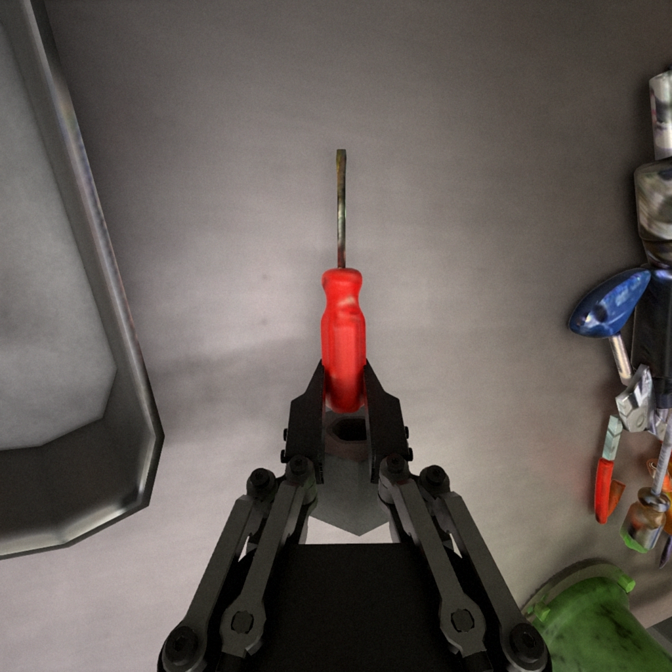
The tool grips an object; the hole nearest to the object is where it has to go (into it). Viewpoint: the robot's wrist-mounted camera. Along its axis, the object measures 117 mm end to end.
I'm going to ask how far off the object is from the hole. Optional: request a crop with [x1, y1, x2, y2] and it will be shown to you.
[220, 250, 490, 520]
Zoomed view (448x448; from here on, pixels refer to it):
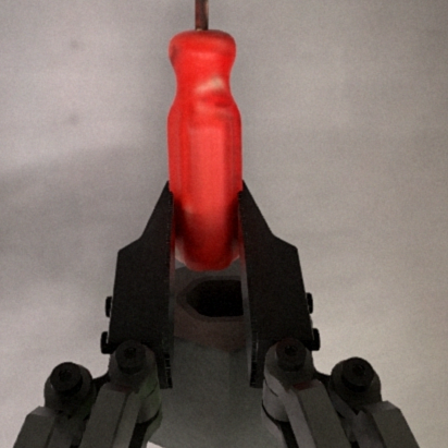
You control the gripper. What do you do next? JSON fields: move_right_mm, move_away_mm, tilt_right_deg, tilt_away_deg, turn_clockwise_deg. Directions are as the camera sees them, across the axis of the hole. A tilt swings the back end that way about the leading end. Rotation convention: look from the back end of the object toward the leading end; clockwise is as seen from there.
{"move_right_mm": 4.2, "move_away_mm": -5.6, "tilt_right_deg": 0, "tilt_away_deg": 0, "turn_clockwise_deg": 0}
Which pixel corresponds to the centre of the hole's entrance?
[223, 297]
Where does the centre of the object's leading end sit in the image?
[207, 262]
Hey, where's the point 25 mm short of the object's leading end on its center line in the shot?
[205, 183]
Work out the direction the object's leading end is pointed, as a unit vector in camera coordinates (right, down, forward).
[0.03, 0.96, 0.27]
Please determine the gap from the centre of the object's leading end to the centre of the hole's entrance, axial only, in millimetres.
8.5
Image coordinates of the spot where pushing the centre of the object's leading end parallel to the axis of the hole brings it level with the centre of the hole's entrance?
[208, 287]
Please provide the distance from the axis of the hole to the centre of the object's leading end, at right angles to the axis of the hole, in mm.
7.0
